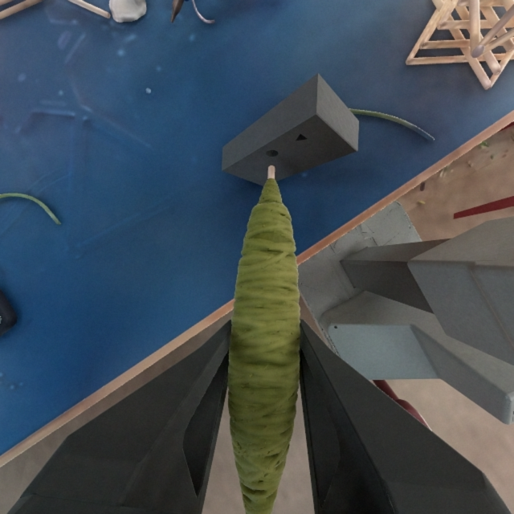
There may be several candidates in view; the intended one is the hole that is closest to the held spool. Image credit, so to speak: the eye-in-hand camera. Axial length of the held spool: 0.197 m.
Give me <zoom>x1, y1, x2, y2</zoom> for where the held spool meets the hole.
<zoom>230, 120, 330, 220</zoom>
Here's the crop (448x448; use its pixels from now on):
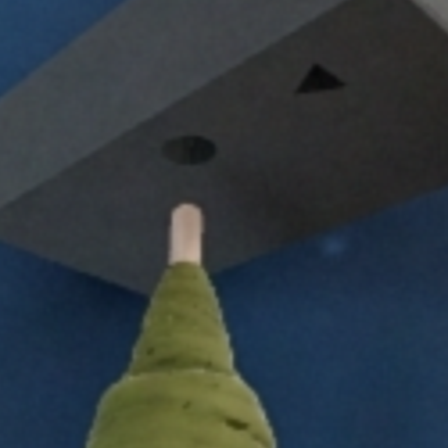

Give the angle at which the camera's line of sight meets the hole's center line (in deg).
62 degrees

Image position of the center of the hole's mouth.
(188, 150)

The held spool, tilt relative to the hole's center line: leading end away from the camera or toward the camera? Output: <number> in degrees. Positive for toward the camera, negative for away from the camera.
-13

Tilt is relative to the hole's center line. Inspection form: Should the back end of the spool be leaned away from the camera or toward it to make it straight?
The back end should be leaned 13° away from the camera.

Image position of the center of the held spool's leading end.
(186, 212)

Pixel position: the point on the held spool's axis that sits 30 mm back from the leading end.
(179, 400)

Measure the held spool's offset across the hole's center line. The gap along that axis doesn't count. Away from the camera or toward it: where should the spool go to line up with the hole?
Away from it

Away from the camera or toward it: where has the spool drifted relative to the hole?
Toward it

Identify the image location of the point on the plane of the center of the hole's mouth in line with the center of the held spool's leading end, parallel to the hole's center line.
(189, 139)

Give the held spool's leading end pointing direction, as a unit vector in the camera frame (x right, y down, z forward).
[0.05, -0.97, 0.23]

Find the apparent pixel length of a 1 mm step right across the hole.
6.7

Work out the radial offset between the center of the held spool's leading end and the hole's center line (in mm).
3.0 mm
